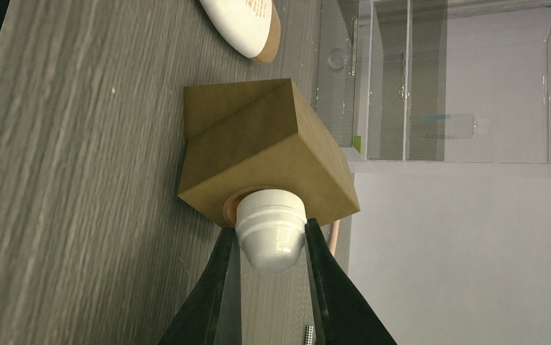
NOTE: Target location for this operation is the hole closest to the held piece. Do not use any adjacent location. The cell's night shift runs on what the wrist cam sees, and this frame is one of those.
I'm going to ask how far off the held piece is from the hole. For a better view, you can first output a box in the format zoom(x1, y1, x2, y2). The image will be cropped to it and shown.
zoom(230, 130, 370, 270)
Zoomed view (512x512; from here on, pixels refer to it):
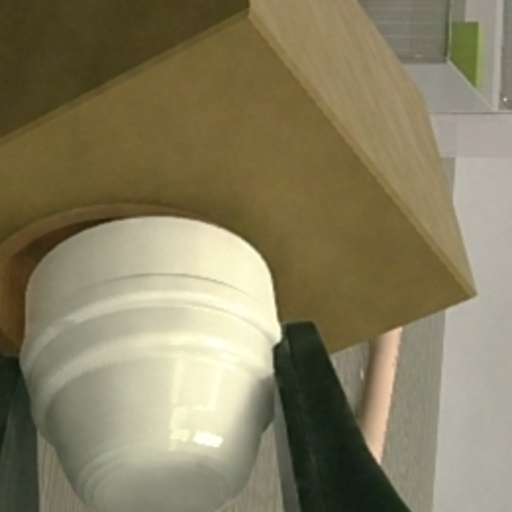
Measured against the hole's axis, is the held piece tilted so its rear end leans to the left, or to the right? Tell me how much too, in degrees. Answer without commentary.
Right, 1 degree
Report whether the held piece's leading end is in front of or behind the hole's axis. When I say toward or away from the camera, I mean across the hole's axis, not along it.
In front
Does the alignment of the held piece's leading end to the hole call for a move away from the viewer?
Yes
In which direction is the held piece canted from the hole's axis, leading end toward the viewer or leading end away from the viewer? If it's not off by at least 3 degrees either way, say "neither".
neither
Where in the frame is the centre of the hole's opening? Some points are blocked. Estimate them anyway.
(122, 303)
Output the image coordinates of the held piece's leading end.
(149, 295)
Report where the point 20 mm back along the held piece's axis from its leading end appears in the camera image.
(156, 423)
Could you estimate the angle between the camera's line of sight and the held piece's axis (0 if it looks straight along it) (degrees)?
53 degrees
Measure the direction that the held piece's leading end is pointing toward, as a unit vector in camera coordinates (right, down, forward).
[-0.06, -0.73, 0.69]
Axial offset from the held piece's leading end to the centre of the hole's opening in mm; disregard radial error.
3.6 mm
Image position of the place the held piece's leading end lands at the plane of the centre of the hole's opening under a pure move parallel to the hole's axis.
(148, 275)
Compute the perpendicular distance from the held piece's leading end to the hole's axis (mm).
7.1 mm
